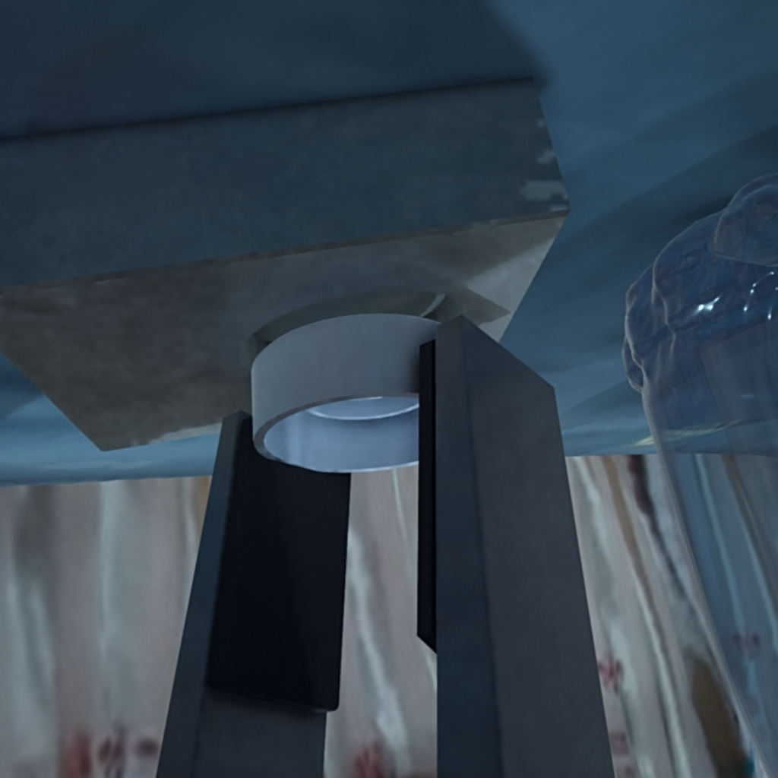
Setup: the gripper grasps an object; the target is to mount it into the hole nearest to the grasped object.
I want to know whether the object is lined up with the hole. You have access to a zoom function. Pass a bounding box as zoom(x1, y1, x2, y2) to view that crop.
zoom(120, 170, 590, 640)
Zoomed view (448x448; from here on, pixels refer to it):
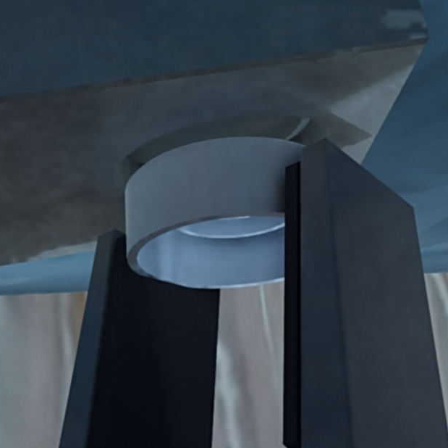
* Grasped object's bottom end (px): (232, 184)
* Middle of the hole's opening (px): (225, 163)
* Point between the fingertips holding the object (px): (249, 227)
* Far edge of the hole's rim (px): (232, 198)
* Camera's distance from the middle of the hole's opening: 13.0 cm
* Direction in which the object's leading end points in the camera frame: [-0.09, -0.92, 0.38]
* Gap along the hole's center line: 3.4 mm
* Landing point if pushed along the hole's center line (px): (228, 164)
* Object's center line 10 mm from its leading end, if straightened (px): (244, 243)

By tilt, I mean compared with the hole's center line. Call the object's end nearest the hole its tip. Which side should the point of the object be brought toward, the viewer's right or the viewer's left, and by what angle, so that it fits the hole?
The viewer's left, 6°

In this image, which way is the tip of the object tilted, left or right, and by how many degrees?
Right, 6 degrees

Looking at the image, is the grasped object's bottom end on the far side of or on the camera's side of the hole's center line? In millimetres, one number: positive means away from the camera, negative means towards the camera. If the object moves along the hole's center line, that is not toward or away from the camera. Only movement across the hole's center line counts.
+0.6

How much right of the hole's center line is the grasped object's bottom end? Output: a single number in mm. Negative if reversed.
+0.5

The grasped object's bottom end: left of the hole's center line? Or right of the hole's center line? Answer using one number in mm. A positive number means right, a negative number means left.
+0.5

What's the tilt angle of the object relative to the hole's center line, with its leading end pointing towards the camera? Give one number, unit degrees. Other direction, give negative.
-5
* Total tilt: 8 deg
